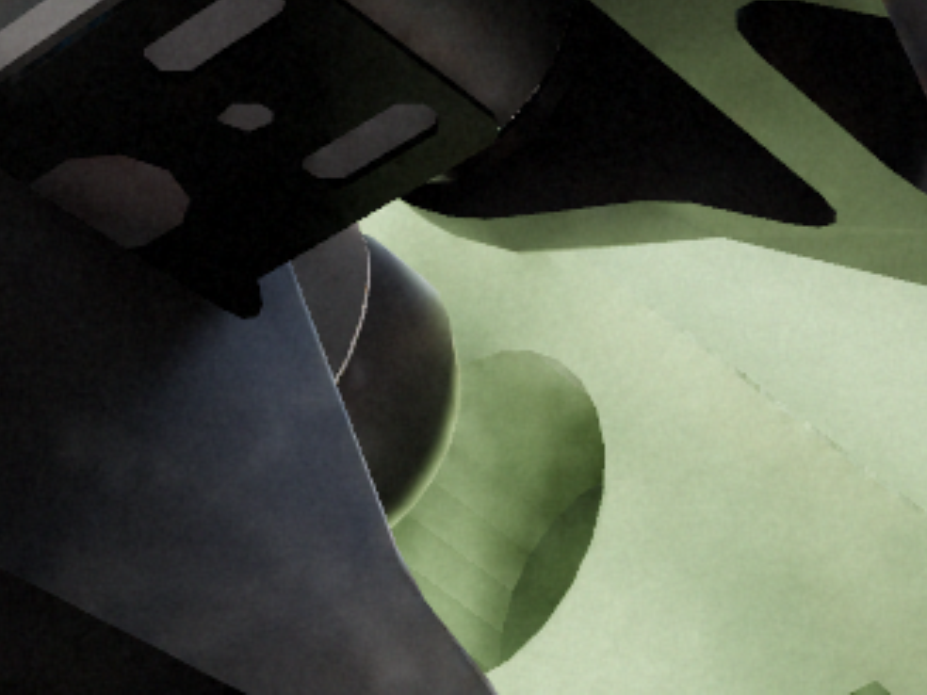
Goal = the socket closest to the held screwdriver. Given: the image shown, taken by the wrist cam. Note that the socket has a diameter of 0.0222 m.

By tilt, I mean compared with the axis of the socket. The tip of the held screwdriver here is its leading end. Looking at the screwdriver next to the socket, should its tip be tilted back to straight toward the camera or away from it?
Its tip should be tilted back away from the camera.

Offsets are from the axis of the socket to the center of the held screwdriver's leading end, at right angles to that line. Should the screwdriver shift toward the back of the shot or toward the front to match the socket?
Toward the front

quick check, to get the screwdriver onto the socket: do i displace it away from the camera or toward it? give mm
toward the camera, 8 mm

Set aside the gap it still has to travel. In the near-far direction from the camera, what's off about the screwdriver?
It's too far from the camera.
